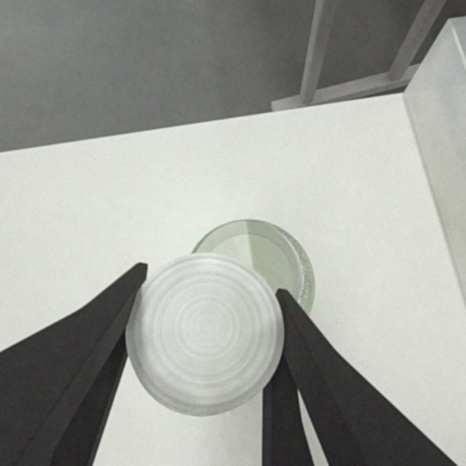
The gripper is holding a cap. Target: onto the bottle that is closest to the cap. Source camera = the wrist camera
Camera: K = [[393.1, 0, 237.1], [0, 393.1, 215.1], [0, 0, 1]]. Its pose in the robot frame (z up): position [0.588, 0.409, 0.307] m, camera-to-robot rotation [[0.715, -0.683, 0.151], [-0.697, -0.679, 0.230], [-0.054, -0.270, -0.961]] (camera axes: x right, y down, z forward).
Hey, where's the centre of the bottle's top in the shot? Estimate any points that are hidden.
(244, 272)
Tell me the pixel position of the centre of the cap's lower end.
(204, 334)
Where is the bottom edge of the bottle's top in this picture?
(245, 327)
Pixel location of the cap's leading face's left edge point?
(129, 332)
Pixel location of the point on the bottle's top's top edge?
(244, 220)
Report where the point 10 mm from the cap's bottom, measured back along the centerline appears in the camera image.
(206, 328)
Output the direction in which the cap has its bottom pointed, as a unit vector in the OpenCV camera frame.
[-0.14, 0.44, 0.89]
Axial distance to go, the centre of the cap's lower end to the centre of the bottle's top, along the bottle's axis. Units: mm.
Can't tell exactly from nearly end-on: roughly 7 to 21 mm. A side view would help.
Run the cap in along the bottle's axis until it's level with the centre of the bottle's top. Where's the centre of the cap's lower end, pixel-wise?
(210, 333)
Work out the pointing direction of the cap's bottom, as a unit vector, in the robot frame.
[-0.26, 0.01, -0.96]
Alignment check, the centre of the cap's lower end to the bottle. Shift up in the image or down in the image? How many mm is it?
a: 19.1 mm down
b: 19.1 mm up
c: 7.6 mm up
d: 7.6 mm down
b
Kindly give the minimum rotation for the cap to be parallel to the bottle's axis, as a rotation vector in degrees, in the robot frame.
[0, -15, 0]
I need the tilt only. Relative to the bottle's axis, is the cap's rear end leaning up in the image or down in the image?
up
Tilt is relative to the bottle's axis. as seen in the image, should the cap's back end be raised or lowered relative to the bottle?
it should be lowered.
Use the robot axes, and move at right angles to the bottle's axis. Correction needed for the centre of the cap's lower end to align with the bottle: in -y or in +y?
+y
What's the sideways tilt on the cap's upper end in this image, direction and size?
Right, 11°
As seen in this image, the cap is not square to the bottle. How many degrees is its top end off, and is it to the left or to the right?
11 degrees, to the right
